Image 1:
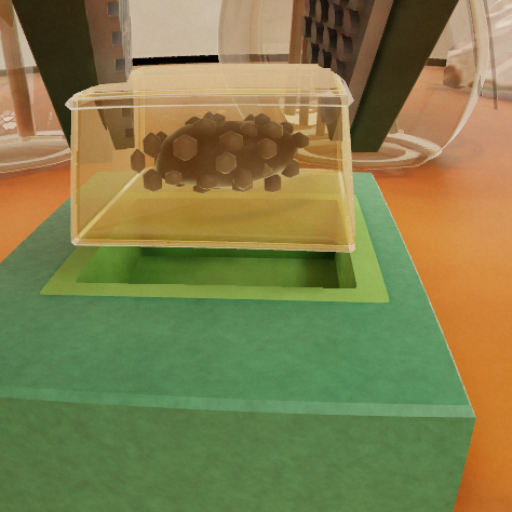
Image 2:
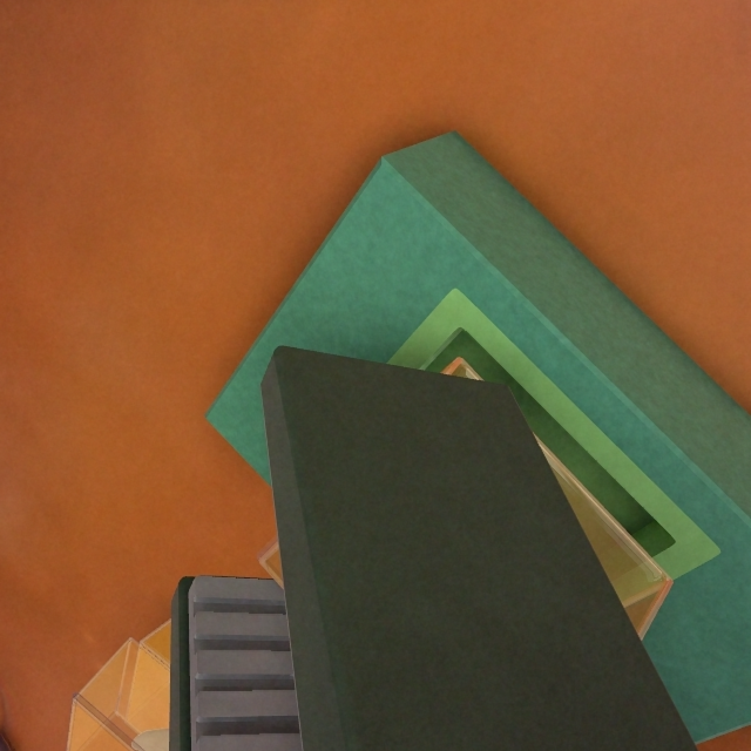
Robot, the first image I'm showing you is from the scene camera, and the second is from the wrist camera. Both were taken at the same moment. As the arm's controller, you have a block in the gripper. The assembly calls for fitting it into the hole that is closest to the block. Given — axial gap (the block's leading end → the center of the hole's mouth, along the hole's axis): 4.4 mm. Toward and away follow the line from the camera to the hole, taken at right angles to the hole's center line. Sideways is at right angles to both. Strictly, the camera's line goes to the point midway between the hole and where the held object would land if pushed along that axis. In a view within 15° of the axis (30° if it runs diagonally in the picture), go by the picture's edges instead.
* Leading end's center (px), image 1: (227, 203)
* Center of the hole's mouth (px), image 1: (226, 233)
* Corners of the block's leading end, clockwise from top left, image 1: (141, 172), (342, 174), (356, 254), (69, 246)
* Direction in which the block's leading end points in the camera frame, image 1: [0.06, 0.90, 0.44]
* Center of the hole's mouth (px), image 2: (482, 500)
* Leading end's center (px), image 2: (478, 528)
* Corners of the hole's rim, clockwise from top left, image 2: (460, 324), (678, 542), (500, 646), (327, 466)
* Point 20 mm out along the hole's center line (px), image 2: (403, 604)
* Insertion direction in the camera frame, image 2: [0.50, -0.39, 0.77]
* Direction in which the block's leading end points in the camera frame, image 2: [0.49, -0.39, 0.77]
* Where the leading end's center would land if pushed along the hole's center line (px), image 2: (492, 507)
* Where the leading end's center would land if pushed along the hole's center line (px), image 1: (228, 237)
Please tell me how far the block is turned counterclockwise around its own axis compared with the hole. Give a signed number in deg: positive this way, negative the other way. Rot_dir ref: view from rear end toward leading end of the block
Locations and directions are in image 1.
-2
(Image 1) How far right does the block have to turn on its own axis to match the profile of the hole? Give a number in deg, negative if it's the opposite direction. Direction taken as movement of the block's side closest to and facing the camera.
2
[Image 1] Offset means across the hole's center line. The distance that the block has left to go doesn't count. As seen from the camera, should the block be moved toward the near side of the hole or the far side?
far
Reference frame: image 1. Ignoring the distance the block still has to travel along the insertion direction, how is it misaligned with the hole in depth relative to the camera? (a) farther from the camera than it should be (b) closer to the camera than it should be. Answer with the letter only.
b
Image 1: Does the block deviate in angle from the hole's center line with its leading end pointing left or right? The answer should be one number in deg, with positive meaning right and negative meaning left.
0
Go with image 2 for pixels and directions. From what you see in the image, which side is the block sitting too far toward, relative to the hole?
The right
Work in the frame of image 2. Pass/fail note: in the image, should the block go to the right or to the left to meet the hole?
To the left
